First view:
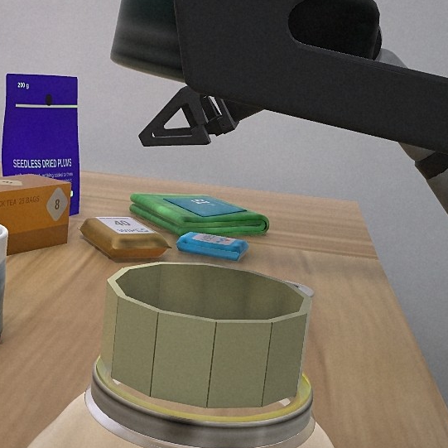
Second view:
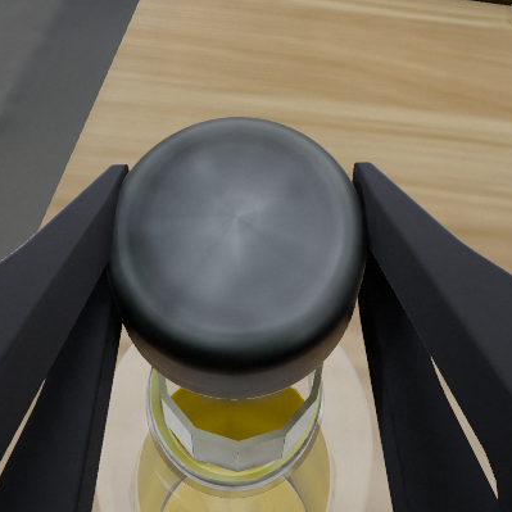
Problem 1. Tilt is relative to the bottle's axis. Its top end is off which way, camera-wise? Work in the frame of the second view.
Toward the camera.
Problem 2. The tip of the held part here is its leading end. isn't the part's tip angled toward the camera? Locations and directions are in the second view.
no
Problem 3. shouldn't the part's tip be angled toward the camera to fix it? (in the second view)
yes
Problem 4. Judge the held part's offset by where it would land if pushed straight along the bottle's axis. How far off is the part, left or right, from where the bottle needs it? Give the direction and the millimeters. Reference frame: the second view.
0.9 mm left
